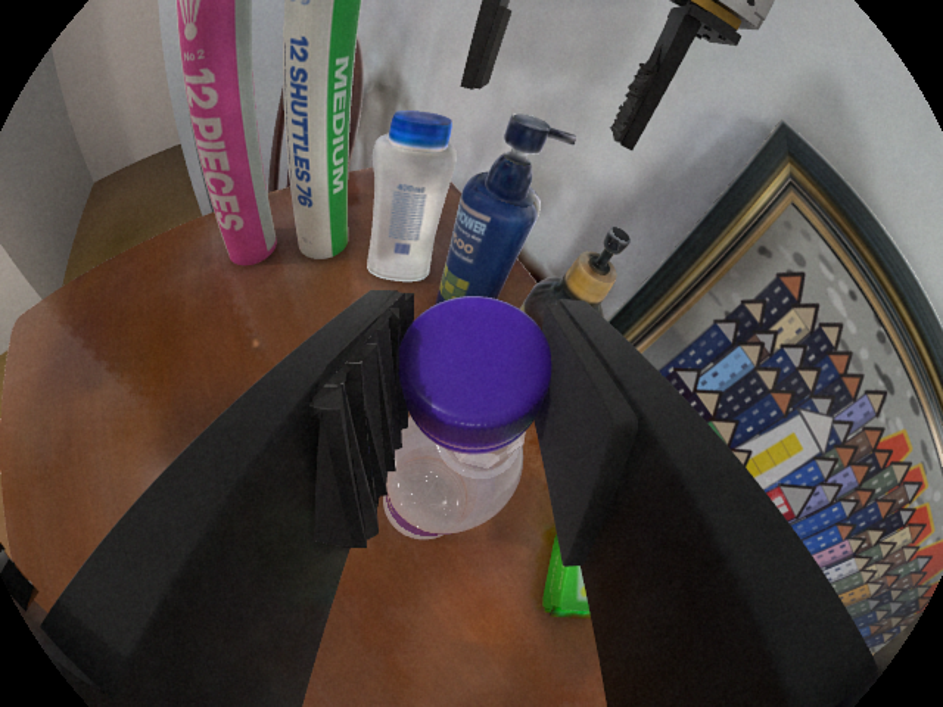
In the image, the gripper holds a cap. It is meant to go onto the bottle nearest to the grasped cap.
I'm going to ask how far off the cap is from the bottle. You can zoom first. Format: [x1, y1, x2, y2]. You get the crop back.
[310, 290, 560, 540]
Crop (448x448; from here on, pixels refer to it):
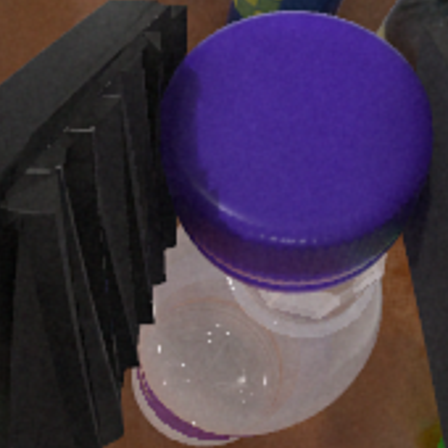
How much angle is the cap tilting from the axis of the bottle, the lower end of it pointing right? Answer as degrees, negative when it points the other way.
+11
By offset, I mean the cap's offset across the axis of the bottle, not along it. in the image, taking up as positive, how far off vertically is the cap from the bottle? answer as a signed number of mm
-3.9 mm
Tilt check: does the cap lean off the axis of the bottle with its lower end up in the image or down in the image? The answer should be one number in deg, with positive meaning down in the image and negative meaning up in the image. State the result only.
+2
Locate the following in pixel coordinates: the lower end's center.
(292, 181)
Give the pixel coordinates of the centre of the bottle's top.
(323, 233)
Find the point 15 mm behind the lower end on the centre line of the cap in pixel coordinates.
(297, 117)
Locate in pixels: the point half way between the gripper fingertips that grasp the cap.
(295, 117)
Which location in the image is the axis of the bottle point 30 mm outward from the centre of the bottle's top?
(386, 154)
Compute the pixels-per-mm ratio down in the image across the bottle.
5.5
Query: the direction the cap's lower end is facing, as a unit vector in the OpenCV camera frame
[-0.03, 0.54, 0.84]
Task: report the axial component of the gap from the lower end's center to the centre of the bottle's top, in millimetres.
27.4 mm
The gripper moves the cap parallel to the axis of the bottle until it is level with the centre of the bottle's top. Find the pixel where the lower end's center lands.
(253, 249)
